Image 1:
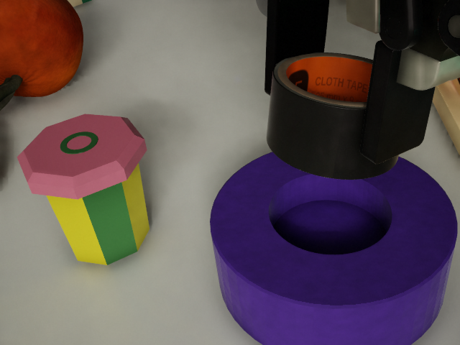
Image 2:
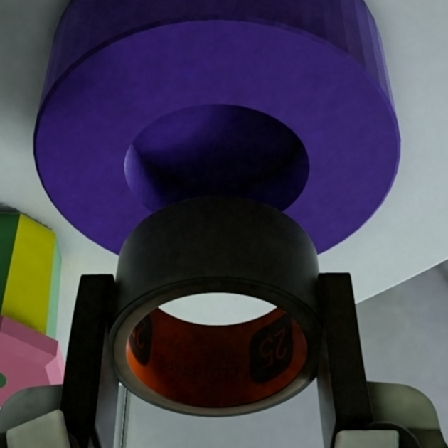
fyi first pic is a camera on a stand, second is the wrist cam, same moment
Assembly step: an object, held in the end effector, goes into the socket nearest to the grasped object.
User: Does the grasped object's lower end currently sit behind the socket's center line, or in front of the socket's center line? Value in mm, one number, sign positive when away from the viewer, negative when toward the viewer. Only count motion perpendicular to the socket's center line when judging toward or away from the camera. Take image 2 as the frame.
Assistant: 0

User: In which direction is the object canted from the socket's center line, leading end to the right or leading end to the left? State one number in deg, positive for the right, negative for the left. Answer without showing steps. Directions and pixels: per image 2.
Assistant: 0

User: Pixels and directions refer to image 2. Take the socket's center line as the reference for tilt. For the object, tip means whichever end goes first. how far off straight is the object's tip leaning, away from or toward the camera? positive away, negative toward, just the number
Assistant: +10°

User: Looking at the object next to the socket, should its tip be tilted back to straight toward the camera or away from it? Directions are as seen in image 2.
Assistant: Its tip should be tilted back toward the camera.
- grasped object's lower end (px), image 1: (331, 144)
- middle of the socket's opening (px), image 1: (329, 210)
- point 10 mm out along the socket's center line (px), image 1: (329, 190)
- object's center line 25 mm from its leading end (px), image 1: (342, 78)
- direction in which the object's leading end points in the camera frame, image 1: [-0.05, 0.84, 0.54]
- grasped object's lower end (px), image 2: (218, 271)
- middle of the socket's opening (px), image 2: (217, 173)
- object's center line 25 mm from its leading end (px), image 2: (218, 354)
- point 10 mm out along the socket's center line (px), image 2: (216, 202)
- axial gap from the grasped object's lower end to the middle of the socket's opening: 32 mm
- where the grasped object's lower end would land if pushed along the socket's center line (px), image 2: (218, 173)
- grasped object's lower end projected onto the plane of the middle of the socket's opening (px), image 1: (330, 210)

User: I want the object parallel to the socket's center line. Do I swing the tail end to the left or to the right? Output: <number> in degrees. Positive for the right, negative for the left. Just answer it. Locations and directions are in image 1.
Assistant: -8

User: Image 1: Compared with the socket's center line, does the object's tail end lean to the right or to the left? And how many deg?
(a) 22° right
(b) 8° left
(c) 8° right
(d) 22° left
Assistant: c
